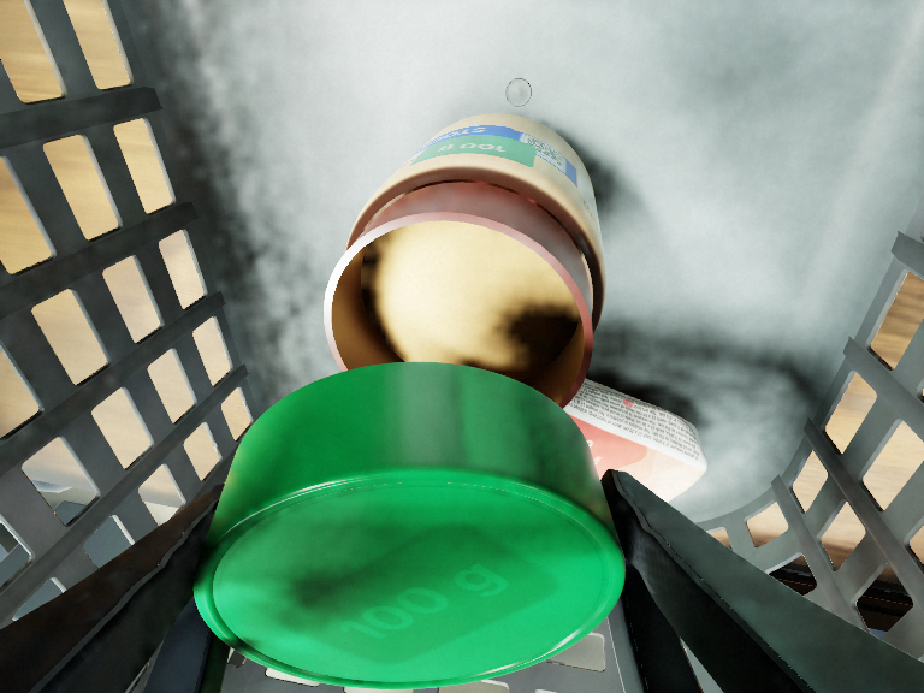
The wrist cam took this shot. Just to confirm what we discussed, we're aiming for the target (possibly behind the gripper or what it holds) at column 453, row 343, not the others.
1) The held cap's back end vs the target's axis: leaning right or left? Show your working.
Leading end at (417, 498)
20 mm back along its center line: (417, 604)
If it were straight, that would be at (386, 601)
The difference has a component of 30.4 px right
At about 6.31 px/mm, that's 30.4 / 6.31 = 4.8 mm
Its back end leans asin(4.8 / 20) = 14° that way, so its leading end points left
Answer: Right

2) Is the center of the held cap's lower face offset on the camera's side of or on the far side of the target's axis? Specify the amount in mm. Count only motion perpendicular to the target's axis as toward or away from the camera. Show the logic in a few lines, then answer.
Leading end at (417, 498), target at (453, 343)
Gap along the axis ≈ 29.0 mm
Pushed straight on, it lands at (448, 399)
Its miss has a component of 54.6 px away from the camera
Scale that way ≈ 3.39 px/mm
Offset = 54.6 / 3.39 = 16.1 mm
Answer: Far side, 16.1 mm

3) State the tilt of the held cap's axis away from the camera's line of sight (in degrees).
54°

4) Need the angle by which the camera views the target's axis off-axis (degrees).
36°

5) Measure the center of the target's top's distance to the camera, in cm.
10.9 cm
